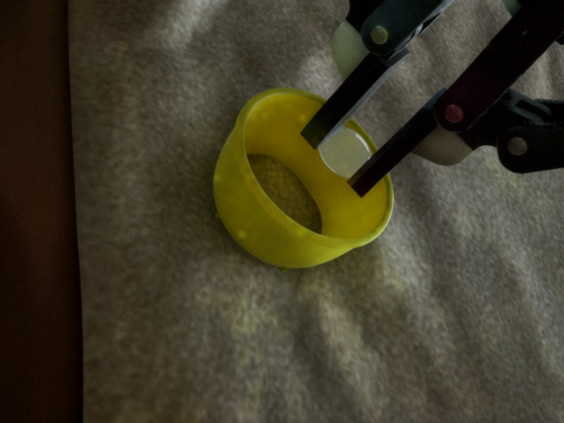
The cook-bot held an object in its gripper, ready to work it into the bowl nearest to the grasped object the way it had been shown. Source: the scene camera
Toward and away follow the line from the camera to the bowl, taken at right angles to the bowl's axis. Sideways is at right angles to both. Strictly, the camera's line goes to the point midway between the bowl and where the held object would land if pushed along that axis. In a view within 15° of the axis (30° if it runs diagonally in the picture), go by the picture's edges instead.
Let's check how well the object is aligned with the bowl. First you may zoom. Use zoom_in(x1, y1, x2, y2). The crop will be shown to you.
zoom_in(190, 20, 540, 370)
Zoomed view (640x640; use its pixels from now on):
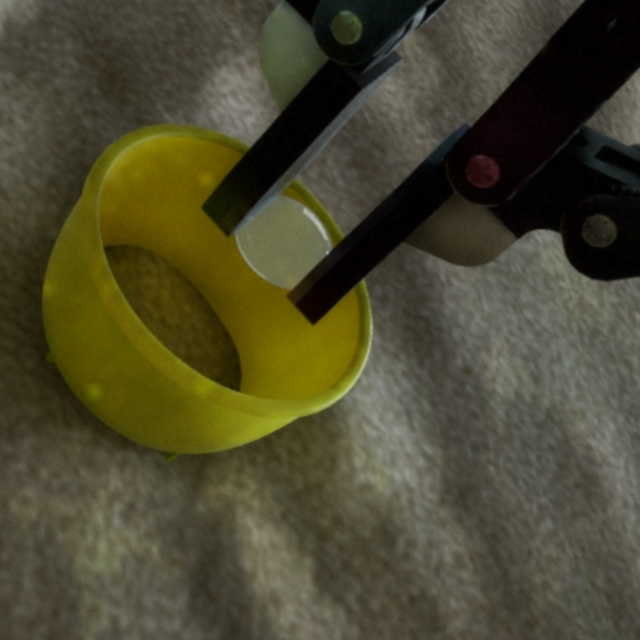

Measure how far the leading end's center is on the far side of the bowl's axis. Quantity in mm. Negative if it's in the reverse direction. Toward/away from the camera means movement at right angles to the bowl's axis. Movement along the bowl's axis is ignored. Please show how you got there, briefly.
Leading end at (274, 251), bowl at (236, 261)
Gap along the axis ≈ 2.5 mm
Pushed straight in, it lands at (266, 258)
Its miss has a component of 23.0 px farther from the camera
Scale that way ≈ 3.68 px/mm
Offset = 23.0 / 3.68 = 6.2 mm
Final answer: 6.2

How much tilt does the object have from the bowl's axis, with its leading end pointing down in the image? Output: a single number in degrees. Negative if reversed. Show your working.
Leading end at (274, 251)
10 mm back along its center line: (305, 219)
If it were straight, that would be at (307, 219)
The difference has a component of 2.0 px up in the image
At about 5.86 px/mm, that's 2.0 / 5.86 = 0.3 mm
Its tail end leans asin(0.3 / 10) = 2° that way, so its leading end points down in the image
Final answer: 2

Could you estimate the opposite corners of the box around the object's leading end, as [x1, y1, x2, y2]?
[229, 208, 318, 295]

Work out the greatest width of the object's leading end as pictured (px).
104 px

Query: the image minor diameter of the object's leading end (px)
67 px

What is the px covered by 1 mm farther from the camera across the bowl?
3.7

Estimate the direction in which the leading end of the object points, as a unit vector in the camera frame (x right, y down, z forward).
[-0.48, 0.50, 0.72]
